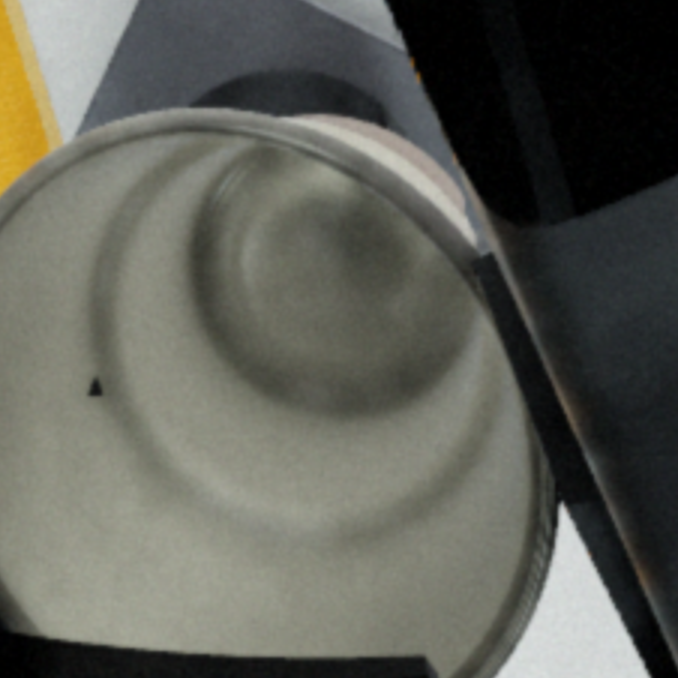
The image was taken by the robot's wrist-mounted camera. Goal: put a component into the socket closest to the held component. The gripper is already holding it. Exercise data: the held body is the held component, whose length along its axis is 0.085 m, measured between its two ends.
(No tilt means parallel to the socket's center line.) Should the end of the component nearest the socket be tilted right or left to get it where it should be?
left

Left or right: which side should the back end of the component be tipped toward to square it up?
Right

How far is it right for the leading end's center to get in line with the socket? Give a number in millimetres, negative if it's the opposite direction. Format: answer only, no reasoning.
-6.6

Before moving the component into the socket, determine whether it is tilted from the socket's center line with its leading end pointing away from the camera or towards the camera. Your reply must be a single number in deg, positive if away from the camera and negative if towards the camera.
+13

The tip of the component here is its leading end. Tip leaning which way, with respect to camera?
Away from the camera.

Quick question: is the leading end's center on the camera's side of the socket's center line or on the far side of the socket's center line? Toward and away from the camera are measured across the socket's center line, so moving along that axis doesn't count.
far side

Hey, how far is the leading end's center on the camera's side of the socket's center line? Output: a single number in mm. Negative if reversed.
-7.1
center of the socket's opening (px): (285, 209)
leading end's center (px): (326, 267)
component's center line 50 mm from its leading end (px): (273, 343)
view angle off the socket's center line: 20°
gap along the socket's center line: 23.4 mm
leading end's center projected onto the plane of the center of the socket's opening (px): (316, 229)
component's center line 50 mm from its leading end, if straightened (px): (361, 398)
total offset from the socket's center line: 9.7 mm
